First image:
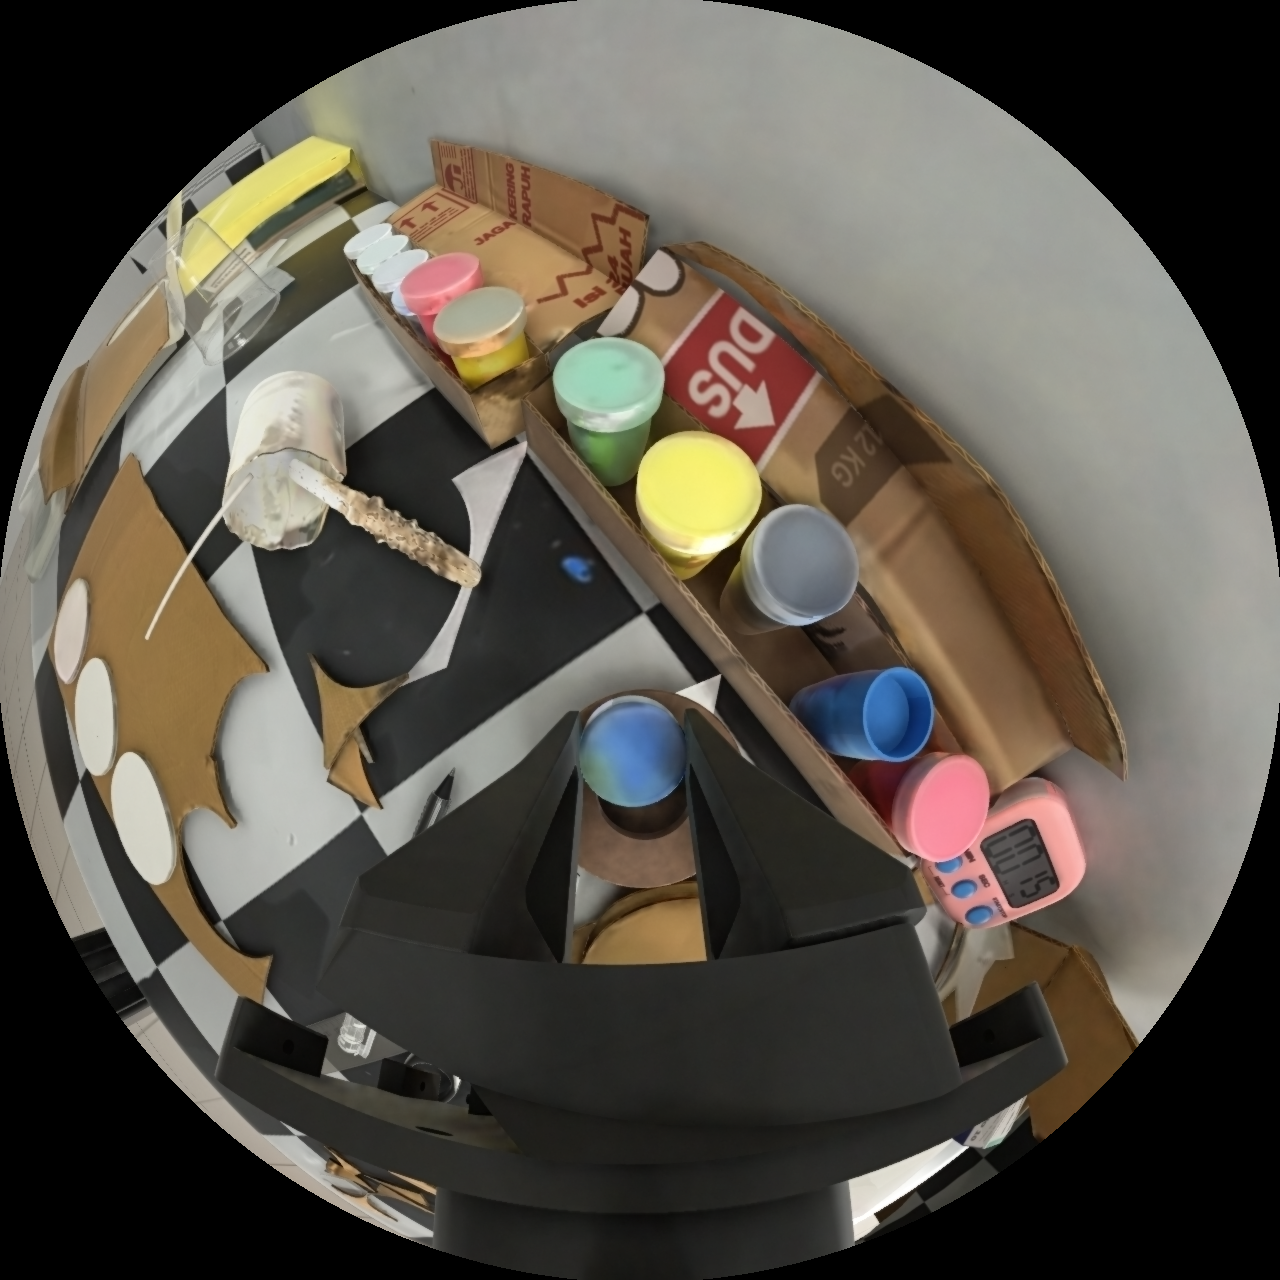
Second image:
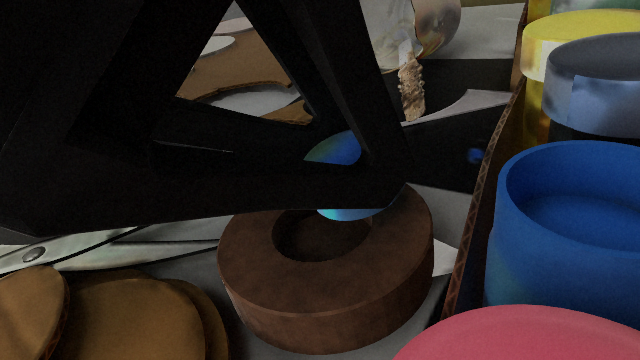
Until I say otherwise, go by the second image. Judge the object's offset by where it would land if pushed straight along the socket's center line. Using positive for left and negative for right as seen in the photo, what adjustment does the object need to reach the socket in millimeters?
+12.8 mm
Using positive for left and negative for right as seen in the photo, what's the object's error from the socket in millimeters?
-12.8 mm
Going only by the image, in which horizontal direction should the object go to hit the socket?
Leftward
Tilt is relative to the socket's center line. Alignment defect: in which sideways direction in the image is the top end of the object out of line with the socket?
Left
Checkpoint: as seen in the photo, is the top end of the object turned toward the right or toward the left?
left
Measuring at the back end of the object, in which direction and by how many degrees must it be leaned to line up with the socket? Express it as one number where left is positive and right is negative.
-9°
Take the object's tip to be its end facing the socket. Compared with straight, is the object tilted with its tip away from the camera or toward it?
It's tilted with its tip away from the camera.
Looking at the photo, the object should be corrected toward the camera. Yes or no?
Yes
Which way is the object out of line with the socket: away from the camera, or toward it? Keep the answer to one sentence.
It is out of line away from the camera.
